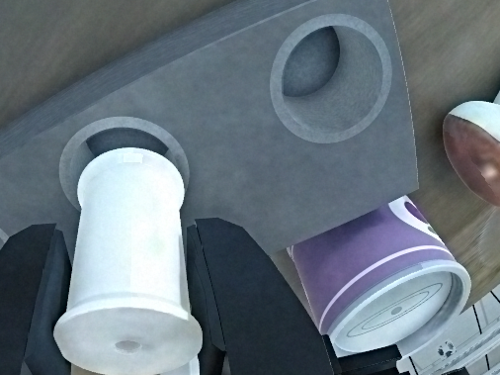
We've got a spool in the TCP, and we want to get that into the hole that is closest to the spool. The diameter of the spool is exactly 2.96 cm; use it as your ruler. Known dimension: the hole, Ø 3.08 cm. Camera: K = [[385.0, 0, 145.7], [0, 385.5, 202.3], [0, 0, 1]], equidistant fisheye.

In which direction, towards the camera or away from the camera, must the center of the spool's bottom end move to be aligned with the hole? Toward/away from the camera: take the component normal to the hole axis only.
Towards
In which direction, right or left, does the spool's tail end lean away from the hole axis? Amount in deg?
2° right
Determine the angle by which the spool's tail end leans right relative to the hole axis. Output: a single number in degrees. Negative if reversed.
2
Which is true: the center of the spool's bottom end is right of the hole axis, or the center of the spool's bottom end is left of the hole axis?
Right
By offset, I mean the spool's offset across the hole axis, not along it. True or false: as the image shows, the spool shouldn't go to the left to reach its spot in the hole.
False
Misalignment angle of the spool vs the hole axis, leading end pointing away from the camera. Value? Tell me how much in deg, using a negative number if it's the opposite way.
-5
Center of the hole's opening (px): (123, 177)
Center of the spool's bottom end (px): (130, 191)
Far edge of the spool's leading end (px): (127, 229)
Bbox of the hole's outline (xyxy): [69, 127, 178, 219]
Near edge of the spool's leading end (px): (135, 147)
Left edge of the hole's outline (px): (69, 172)
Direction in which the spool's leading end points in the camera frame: [-0.02, -0.65, 0.76]
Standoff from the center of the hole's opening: 3.0 mm
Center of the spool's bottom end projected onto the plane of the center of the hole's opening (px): (131, 186)
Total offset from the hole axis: 3.7 mm
